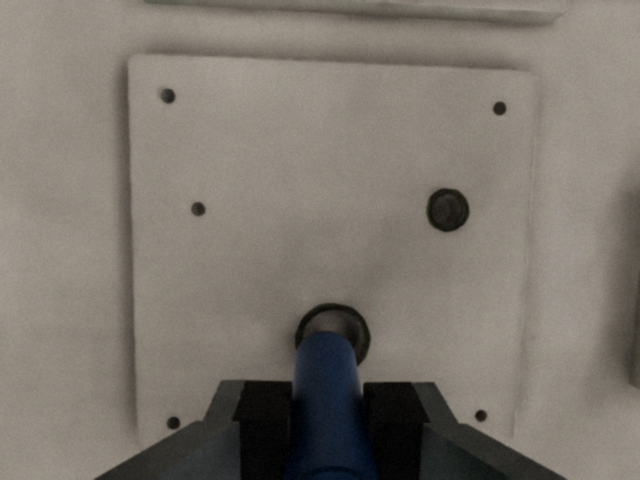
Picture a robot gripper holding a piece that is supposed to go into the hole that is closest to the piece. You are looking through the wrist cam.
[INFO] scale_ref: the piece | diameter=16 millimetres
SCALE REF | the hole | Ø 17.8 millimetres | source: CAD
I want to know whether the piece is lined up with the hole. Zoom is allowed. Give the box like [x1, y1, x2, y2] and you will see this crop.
[170, 240, 400, 470]
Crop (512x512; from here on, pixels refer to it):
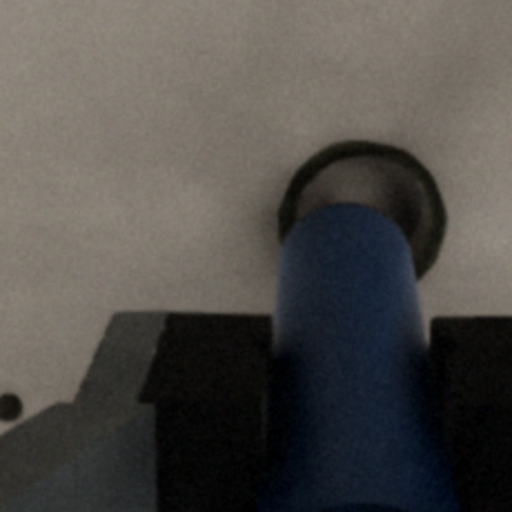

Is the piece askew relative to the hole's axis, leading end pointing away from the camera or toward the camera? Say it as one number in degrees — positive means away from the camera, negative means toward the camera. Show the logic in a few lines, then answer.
Leading end at (345, 261)
30 mm back along its center line: (353, 425)
If it were straight, that would be at (375, 388)
The difference has a component of 30.5 px away from the camera
At about 10.54 px/mm, that's 30.5 / 10.54 = 2.9 mm
Its rear end leans asin(2.9 / 30) = 6° that way, so its leading end points toward the camera
Answer: -6

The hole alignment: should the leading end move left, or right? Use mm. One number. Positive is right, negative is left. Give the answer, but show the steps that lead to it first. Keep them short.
Leading end at (345, 261), hole at (363, 224)
Gap along the axis ≈ 6.9 mm
Pushed straight in, it lands at (340, 240)
Its miss has a component of 26.5 px left
Scale that way ≈ 7.81 px/mm
Offset = 26.5 / 7.81 = 3.4 mm
Answer: 3.4

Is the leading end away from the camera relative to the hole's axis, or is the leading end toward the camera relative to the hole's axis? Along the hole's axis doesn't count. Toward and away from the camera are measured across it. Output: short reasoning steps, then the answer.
Leading end at (345, 261), hole at (363, 224)
Gap along the axis ≈ 6.9 mm
Pushed straight in, it lands at (340, 240)
Its miss has a component of 9.4 px away from the camera
Scale that way ≈ 7.51 px/mm
Offset = 9.4 / 7.51 = 1.3 mm
Answer: Away

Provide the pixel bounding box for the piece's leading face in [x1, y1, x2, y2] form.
[278, 199, 411, 320]

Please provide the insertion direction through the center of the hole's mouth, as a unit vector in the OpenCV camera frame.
[-0.08, -0.10, 0.99]

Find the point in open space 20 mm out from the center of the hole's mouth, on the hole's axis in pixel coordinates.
(383, 287)

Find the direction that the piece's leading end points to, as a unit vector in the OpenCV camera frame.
[-0.01, -0.22, 0.98]

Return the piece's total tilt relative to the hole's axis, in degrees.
8
